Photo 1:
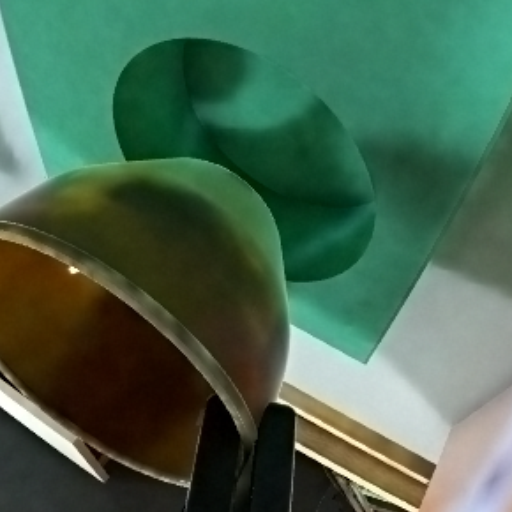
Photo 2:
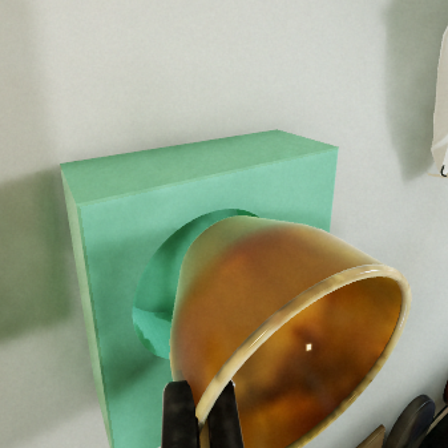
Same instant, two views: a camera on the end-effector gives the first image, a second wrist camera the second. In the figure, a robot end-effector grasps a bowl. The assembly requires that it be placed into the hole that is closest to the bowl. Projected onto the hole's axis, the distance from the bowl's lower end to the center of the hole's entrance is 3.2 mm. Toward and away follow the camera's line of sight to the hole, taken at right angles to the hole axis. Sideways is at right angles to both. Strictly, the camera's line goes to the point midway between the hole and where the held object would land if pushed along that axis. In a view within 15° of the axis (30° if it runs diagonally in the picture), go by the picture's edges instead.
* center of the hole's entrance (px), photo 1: [231, 174]
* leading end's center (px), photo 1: [211, 222]
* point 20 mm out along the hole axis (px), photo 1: [180, 235]
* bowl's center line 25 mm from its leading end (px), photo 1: [154, 290]
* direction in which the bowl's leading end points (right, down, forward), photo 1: [0.48, -0.67, 0.57]
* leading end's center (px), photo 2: [223, 254]
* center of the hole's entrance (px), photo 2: [213, 285]
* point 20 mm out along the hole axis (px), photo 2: [241, 318]
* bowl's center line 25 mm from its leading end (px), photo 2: [260, 304]
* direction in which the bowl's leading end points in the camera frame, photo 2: [-0.46, -0.40, 0.80]
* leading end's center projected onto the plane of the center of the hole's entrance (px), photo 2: [219, 250]
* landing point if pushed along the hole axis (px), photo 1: [218, 213]
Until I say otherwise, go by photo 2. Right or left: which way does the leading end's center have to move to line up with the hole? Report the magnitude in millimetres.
11 mm left
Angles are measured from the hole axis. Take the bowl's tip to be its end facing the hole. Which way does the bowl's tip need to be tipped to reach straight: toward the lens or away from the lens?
Away from the lens, by 5°.
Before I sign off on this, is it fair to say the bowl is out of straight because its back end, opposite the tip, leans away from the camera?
Yes
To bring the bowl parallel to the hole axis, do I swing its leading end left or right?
left
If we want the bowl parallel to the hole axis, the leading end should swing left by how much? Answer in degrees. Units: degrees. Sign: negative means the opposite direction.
7
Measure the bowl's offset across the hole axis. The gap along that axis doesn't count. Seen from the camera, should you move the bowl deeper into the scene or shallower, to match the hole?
Deeper
